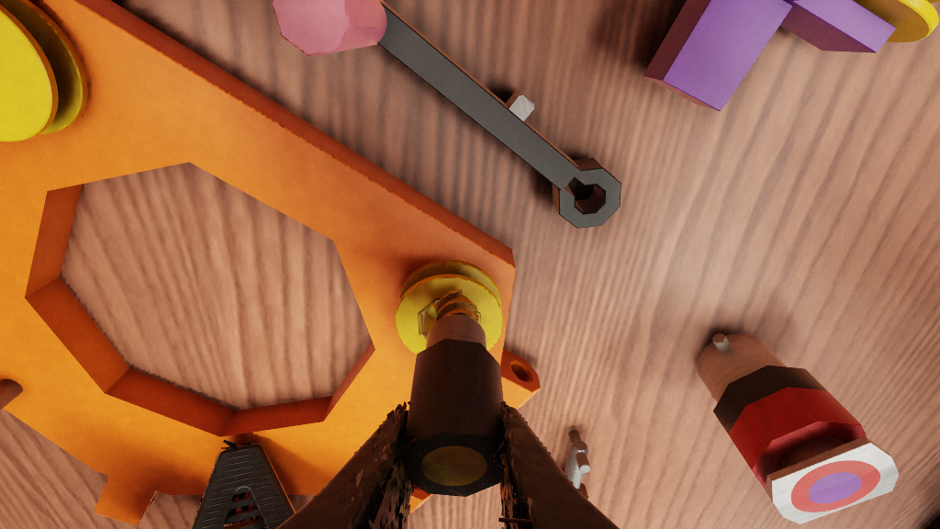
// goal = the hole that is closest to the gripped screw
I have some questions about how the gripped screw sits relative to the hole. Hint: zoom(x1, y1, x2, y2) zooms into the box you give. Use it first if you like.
zoom(330, 230, 550, 450)
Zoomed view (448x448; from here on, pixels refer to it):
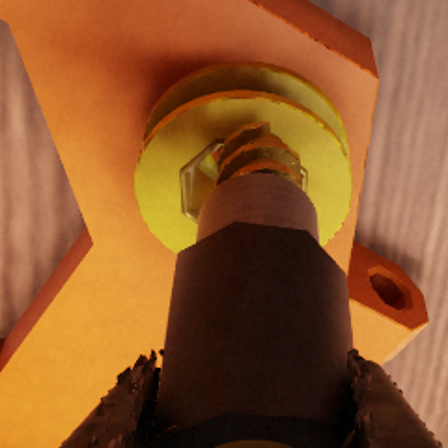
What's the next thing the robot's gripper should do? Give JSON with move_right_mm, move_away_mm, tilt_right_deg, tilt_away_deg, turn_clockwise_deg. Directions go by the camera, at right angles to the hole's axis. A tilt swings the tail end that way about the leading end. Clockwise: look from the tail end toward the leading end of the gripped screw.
{"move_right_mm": -2.2, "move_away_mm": 8.4, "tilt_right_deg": 0, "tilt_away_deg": -3, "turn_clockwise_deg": 0}
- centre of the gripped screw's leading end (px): (259, 150)
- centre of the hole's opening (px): (243, 193)
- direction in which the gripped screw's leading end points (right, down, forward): [-0.01, -0.52, 0.85]
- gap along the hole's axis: 0.7 mm
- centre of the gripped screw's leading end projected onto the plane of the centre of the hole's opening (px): (259, 148)
